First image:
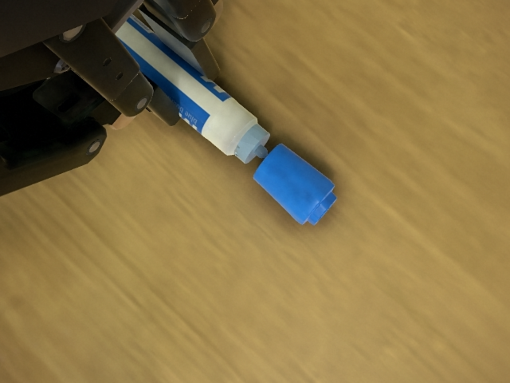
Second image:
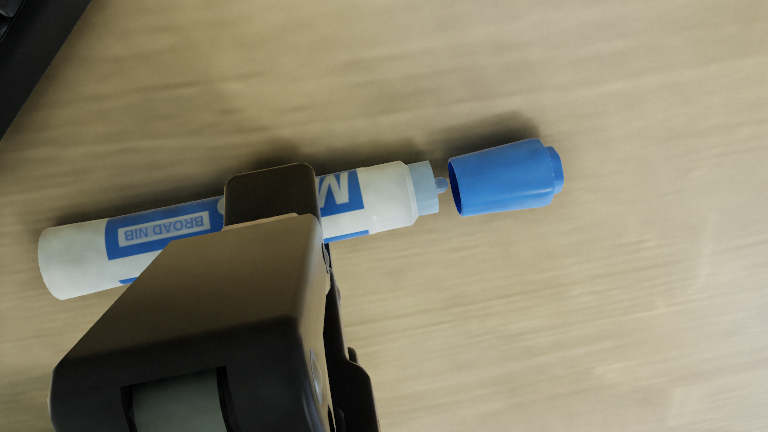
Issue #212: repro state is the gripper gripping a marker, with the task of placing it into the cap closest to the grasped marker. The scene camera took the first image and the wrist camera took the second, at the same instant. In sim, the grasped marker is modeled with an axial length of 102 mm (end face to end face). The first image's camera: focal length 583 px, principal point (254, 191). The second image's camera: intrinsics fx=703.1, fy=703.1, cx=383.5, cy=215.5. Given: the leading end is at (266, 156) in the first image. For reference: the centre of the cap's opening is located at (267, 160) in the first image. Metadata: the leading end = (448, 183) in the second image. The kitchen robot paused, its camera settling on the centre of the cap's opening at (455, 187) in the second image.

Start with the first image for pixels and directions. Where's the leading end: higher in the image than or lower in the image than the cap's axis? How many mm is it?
1.1 mm higher

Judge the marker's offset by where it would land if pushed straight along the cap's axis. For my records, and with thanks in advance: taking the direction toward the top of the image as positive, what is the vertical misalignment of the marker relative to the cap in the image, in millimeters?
+1.1 mm

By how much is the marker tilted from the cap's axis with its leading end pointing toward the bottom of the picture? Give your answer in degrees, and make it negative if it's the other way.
0.1

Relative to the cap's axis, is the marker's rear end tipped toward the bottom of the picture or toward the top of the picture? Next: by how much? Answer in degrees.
0.1 deg up

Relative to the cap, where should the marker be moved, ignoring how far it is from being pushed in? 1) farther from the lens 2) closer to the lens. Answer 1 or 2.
2

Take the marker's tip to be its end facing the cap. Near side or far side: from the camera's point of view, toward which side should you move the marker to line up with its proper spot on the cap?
Near side
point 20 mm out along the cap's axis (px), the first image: (224, 125)
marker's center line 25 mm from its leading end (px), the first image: (213, 112)
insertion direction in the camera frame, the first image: [0.76, 0.64, -0.13]
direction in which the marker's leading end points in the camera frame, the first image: [0.75, 0.64, -0.14]
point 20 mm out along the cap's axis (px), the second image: (379, 203)
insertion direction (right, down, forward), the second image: [0.98, -0.20, 0.04]
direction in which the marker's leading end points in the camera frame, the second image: [0.98, -0.20, 0.04]
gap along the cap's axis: 1.5 mm
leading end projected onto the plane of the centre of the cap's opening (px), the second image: (453, 182)
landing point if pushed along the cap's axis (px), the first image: (269, 158)

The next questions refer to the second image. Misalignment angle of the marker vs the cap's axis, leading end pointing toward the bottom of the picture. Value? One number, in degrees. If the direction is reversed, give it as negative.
0.3

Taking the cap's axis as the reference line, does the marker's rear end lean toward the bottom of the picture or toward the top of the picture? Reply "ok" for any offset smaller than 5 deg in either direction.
ok
